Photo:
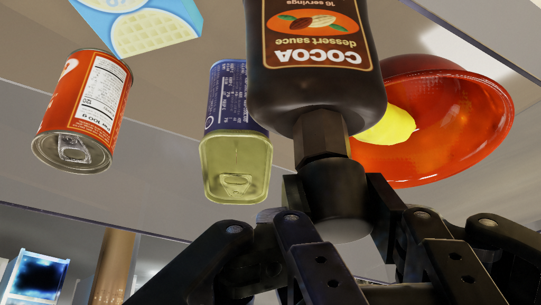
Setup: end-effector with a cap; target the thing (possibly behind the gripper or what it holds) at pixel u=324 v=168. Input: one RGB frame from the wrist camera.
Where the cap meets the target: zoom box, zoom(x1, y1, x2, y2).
zoom(270, 110, 400, 240)
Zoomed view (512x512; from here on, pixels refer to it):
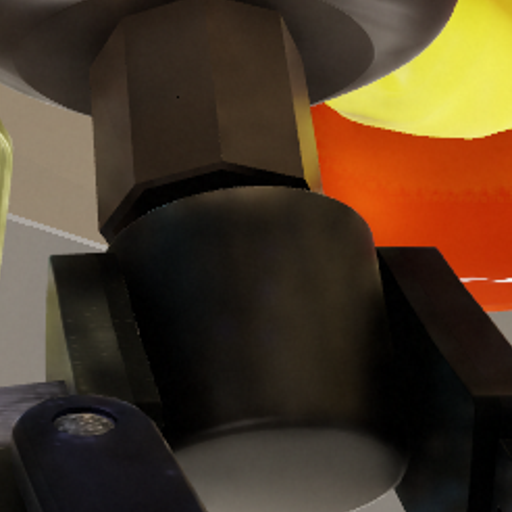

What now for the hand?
Move the cap 2.0 mm to the left and 2.4 mm nearer to the camera. Then push it straight on.
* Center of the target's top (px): (213, 228)
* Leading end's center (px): (235, 258)
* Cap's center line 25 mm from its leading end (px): (263, 471)
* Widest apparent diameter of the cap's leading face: 274 px
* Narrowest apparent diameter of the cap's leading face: 135 px
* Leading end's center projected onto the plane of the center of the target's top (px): (232, 238)
